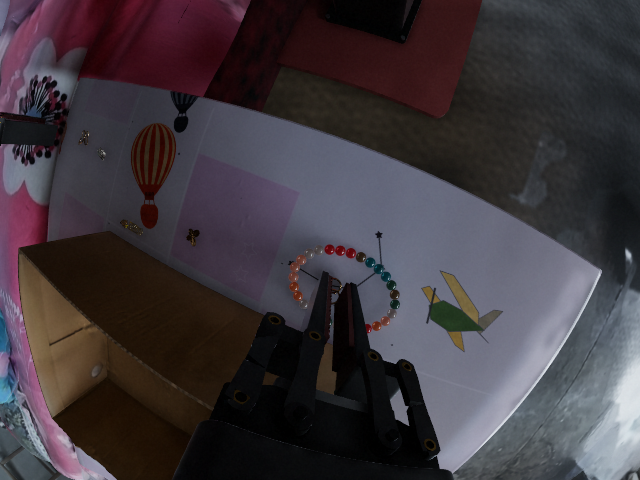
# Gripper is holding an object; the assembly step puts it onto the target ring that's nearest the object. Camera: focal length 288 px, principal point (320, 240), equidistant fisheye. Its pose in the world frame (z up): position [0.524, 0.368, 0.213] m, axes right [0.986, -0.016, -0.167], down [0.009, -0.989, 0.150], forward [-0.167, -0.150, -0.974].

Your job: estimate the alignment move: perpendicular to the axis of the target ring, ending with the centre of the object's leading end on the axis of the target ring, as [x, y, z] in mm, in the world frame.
[0.3, 3.4, 0.0]
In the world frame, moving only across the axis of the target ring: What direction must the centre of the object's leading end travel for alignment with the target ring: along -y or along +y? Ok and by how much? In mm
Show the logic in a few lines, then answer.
Move right ≈ -0.9 mm, along [0.94, -0.35, 0.00]
Move farther from the camera ≈ -3.3 mm, along [-0.35, -0.94, 0.00]
y: -0.9 × -0.35 + -3.3 × -0.94 = 3.4 mm
Final answer: 3.4 mm +y
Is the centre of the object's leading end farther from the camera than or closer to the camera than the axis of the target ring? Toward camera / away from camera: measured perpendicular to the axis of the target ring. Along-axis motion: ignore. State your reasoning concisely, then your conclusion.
Leading end at (331, 295), target ring at (333, 286)
Gap along the axis ≈ 11.3 mm
Pushed straight on, it lands at (332, 290)
Its miss has a component of 4.1 px farther from the camera
Scale that way ≈ 1.24 px/mm
Offset = 4.1 / 1.24 = 3.3 mm
Final answer: farther
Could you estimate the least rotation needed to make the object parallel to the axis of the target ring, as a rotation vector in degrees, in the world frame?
[-8, -7, 0]
